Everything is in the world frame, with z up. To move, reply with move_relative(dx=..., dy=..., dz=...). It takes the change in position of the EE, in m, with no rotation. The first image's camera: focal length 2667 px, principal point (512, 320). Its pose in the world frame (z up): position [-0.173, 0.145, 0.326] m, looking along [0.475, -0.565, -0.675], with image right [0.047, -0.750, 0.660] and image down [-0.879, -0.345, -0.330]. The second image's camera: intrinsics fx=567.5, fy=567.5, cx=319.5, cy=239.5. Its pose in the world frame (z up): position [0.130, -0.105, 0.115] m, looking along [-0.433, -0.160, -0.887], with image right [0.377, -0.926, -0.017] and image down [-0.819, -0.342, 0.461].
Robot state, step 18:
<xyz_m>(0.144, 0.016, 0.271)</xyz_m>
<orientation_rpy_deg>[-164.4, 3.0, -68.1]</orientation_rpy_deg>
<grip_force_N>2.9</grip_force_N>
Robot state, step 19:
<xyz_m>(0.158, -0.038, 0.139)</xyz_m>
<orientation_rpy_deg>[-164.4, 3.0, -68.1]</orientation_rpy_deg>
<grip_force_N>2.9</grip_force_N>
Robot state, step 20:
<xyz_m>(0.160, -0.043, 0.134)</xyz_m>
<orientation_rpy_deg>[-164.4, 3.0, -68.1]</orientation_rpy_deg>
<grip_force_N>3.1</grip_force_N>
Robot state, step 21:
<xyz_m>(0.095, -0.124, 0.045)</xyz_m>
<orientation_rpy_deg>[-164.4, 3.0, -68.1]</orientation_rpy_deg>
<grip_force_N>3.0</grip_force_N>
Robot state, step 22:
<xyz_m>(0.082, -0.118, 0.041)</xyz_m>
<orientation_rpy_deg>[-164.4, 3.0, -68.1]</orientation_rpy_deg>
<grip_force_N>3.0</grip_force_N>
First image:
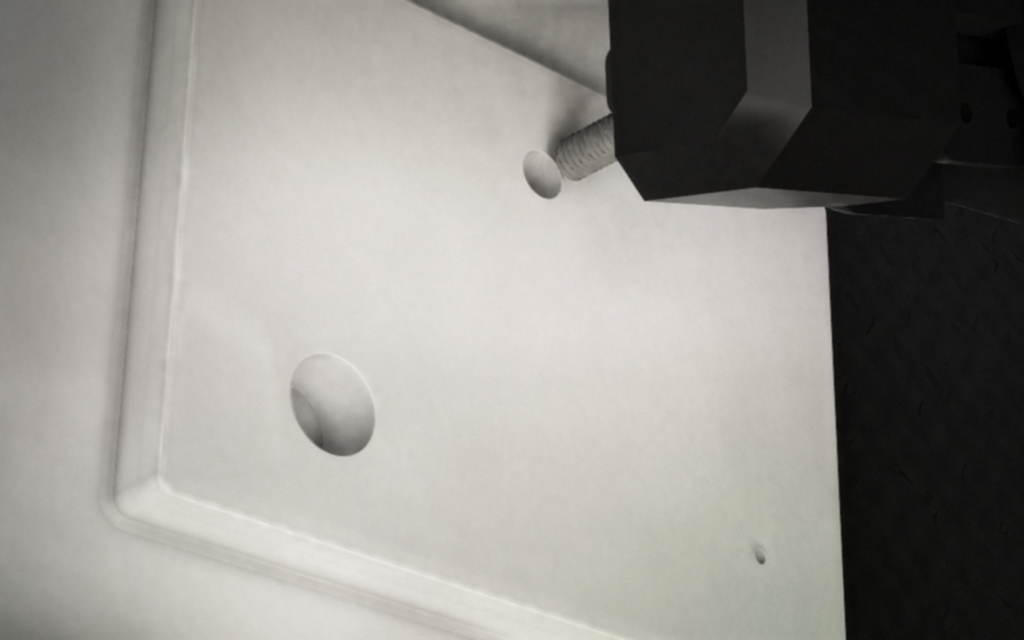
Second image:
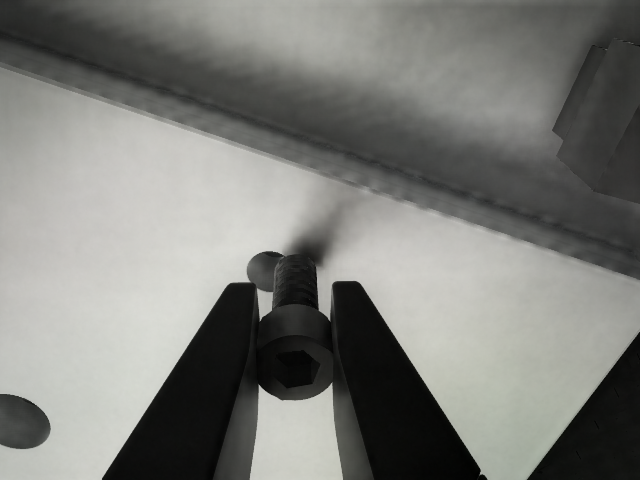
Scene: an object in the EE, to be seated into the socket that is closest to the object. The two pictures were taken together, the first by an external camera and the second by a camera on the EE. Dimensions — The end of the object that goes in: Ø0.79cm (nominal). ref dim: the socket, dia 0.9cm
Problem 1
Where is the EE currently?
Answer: (0.082, -0.118, 0.041)
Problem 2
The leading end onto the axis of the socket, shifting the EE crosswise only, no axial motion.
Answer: move_relative(dx=-0.004, dy=0.004, dz=0.000)
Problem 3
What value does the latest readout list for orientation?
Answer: [-164.4, 3.0, -68.1]
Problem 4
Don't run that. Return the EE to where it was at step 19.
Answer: move_relative(dx=0.076, dy=0.080, dz=0.098)
